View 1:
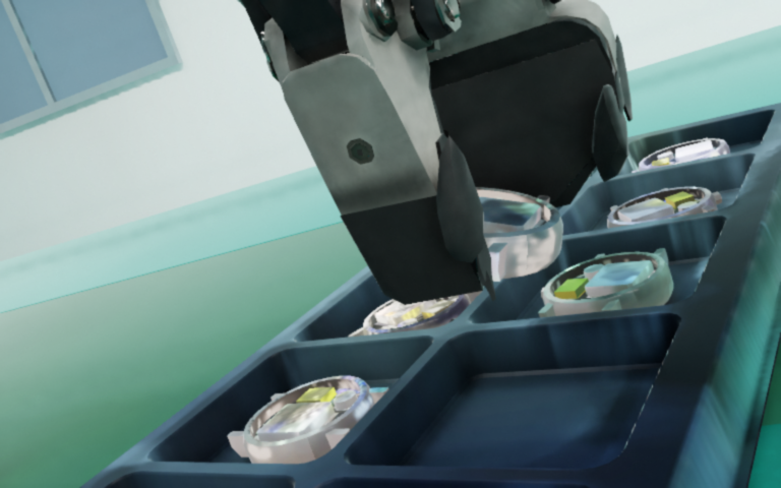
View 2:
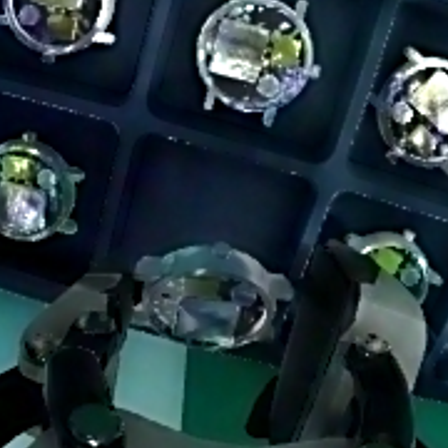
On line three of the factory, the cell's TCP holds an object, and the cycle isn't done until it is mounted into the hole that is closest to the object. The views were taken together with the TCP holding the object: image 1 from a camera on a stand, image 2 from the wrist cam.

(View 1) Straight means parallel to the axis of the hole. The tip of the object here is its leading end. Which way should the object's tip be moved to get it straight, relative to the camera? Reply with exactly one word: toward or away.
toward

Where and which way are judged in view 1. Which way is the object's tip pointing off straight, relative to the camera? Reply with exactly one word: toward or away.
away

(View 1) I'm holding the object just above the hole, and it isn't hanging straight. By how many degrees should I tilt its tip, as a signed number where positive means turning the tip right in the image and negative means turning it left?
20°

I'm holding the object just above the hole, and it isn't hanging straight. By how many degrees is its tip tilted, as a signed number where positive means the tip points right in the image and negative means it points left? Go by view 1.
-20°

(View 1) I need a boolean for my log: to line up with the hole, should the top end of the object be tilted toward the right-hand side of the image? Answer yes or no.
no

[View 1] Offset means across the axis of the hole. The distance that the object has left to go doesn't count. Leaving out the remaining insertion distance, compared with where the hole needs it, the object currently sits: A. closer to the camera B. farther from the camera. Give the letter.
B

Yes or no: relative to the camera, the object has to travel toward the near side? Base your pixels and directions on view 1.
Yes
